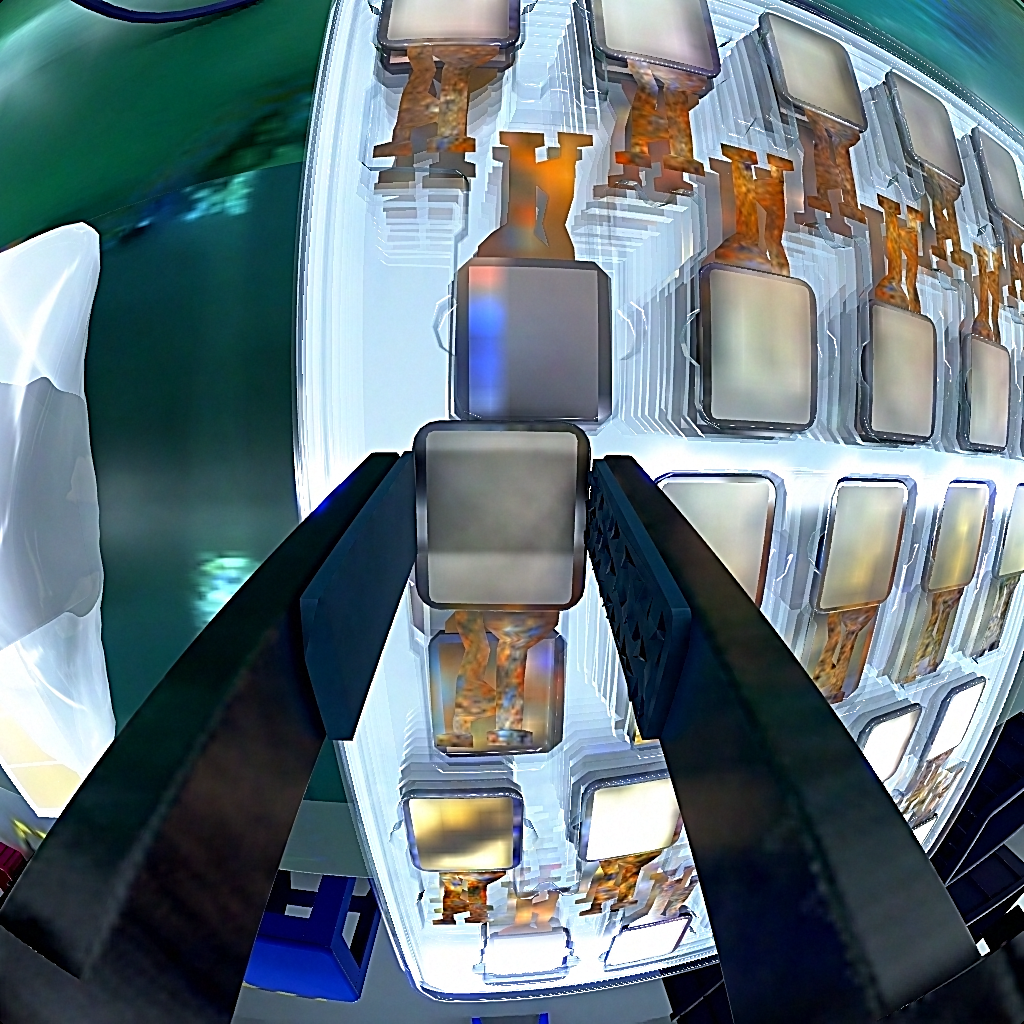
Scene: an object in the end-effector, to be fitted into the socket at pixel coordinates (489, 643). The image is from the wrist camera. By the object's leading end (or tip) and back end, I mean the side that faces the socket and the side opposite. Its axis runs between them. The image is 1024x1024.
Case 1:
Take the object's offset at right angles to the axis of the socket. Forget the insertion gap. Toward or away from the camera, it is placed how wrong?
Too much toward the camera
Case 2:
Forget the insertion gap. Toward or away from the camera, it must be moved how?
Away from the camera
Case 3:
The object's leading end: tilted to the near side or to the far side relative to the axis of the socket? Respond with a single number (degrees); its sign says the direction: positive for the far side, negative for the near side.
2
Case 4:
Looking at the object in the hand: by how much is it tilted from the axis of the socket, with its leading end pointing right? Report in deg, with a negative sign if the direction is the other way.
4
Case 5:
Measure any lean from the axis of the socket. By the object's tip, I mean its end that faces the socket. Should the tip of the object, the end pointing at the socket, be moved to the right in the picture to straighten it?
No
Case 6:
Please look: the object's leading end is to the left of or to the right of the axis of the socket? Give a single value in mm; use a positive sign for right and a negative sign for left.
6.0
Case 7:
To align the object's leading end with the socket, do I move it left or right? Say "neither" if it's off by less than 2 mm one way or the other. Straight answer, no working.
Left
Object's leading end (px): (500, 517)
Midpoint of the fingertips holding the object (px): (500, 501)
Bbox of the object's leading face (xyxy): [413, 420, 590, 608]
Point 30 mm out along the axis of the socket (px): (497, 723)
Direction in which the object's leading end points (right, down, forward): [-0.01, -0.18, 0.98]
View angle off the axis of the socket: 27 degrees
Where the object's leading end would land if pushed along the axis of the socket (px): (499, 514)
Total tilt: 4 degrees
